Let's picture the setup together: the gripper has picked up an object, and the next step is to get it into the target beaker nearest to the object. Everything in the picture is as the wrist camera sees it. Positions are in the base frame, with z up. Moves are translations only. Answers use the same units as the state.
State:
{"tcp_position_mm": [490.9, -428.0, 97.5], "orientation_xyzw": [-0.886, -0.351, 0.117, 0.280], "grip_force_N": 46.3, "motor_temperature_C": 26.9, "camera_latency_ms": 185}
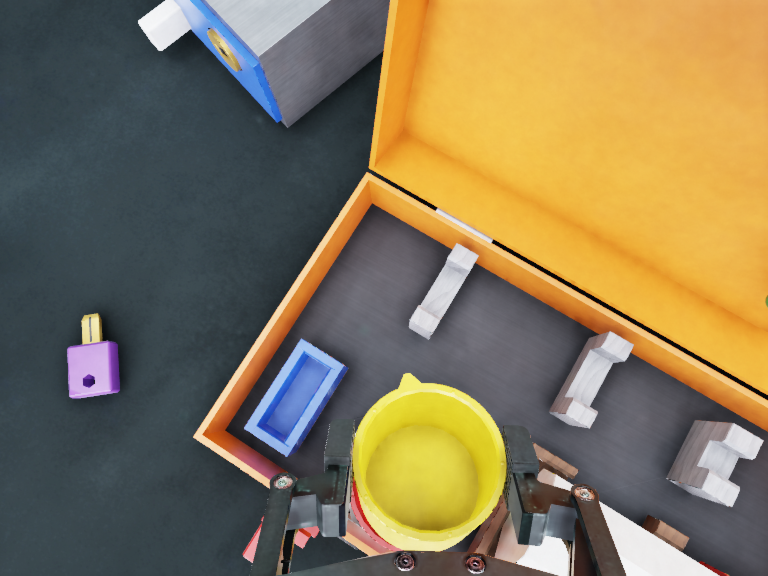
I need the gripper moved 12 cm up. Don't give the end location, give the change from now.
[0.0, 0.0, 120.0]
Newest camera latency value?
185 ms
